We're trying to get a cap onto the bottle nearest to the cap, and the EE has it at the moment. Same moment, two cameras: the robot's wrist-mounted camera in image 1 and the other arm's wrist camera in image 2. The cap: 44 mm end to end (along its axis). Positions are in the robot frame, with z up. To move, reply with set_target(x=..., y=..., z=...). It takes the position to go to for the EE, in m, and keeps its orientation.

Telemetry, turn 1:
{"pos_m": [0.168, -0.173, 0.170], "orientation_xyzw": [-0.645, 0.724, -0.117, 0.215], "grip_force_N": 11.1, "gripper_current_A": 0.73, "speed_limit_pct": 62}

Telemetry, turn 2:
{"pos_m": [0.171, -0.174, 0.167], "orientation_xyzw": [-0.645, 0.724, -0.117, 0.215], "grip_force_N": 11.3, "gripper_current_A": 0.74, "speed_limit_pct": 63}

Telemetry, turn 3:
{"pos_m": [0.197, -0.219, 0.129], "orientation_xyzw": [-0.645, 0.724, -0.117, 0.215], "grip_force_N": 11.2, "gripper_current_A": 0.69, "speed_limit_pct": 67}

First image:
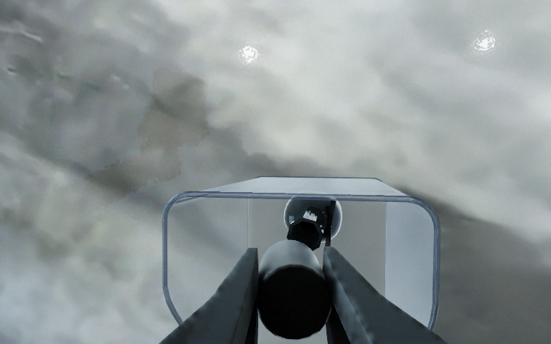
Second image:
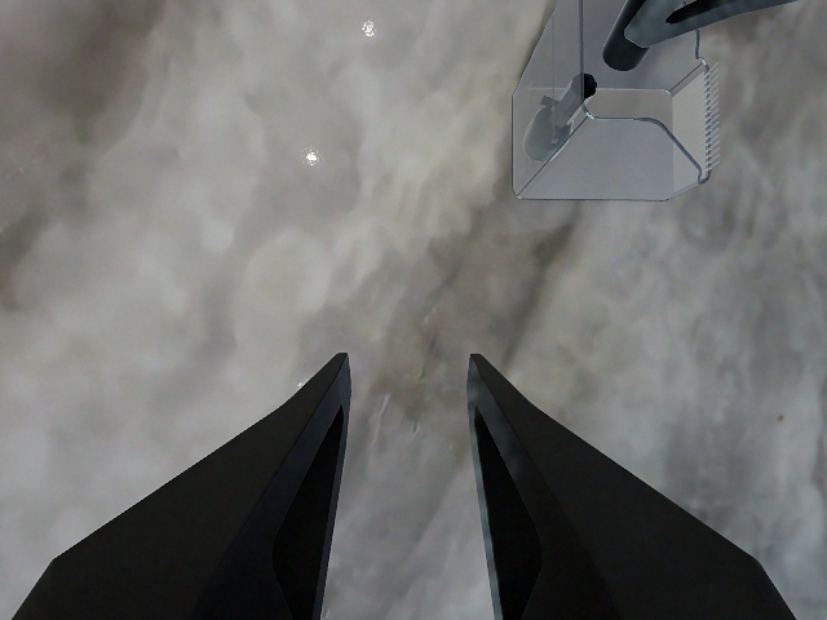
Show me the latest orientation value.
[-0.645, 0.724, -0.117, 0.215]
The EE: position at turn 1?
[0.168, -0.173, 0.170]
